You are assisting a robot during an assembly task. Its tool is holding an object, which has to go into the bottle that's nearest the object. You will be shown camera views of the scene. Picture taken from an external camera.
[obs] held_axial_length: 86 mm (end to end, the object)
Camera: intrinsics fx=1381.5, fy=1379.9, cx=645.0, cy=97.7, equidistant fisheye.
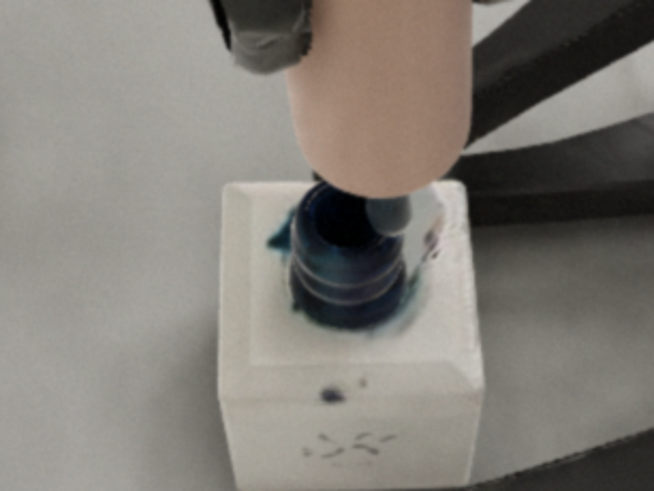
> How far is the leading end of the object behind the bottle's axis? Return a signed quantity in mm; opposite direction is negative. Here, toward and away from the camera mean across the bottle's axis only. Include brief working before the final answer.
Bottom at (391, 220), bottle at (347, 215)
Gap along the axis ≈ 3.3 mm
Pushed straight in, it lands at (390, 237)
Its miss has a component of 21.0 px toward the viewer
Scale that way ≈ 7.86 px/mm
Offset = 21.0 / 7.86 = 2.7 mm
Answer: -2.7
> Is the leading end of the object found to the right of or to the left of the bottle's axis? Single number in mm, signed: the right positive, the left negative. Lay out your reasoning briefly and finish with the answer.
Bottom at (391, 220), bottle at (347, 215)
Gap along the axis ≈ 3.3 mm
Pushed straight in, it lands at (390, 237)
Its miss has a component of 43.1 px to the right
Scale that way ≈ 9.39 px/mm
Offset = 43.1 / 9.39 = 4.6 mm
Answer: 4.6
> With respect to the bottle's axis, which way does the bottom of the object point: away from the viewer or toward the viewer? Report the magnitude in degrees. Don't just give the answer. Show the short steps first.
Bottom at (391, 220)
30 mm back along its center line: (380, 91)
If it were straight, that would be at (402, 27)
The difference has a component of 58.5 px toward the viewer
At about 8.93 px/mm, that's 58.5 / 8.93 = 6.6 mm
Its top leans asin(6.6 / 30) = 13° that way, so its bottom points away from the viewer
Answer: 13° away
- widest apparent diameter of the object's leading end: 42 px
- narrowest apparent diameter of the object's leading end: 39 px
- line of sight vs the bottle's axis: 34°
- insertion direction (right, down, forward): [-0.18, 0.63, 0.76]
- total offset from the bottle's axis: 5.3 mm
